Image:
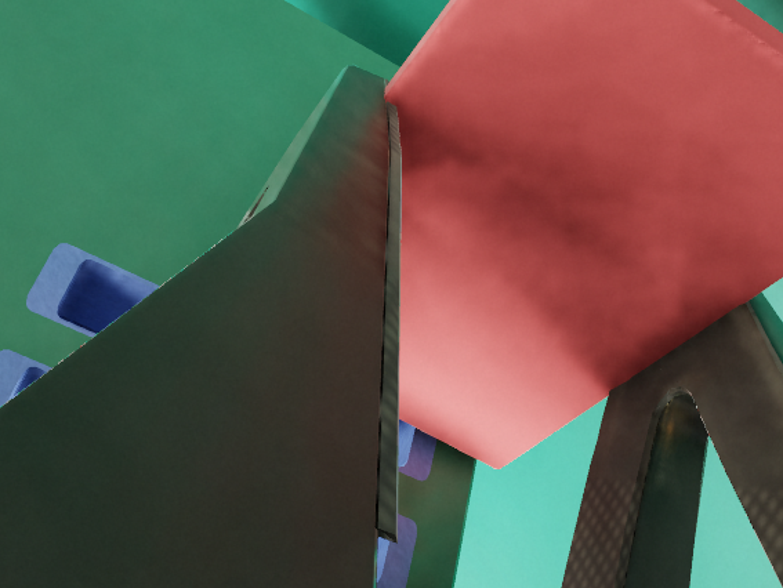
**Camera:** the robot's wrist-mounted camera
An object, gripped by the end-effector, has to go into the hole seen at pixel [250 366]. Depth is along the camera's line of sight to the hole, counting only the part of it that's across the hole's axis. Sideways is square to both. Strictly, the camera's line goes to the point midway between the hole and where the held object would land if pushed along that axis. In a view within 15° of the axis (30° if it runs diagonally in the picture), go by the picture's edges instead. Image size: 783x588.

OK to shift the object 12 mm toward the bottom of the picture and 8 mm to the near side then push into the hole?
Not yet. That move goes the wrong way. Twist the object 4° counterclockwise, as seen from its rear end. Shift the object 12 mm toward the top of the picture and 8 mm to the near side. Then slide it straight in.
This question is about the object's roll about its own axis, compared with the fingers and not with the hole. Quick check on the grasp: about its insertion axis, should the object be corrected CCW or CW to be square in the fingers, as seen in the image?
CCW
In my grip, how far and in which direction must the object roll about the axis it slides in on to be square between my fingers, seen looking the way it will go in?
5° counterclockwise
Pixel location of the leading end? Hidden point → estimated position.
(366, 389)
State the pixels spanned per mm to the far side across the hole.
7.3
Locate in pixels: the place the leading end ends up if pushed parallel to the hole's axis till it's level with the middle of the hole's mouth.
(361, 394)
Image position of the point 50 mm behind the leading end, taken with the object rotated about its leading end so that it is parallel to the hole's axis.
(617, 166)
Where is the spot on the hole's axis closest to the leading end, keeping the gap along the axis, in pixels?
(255, 360)
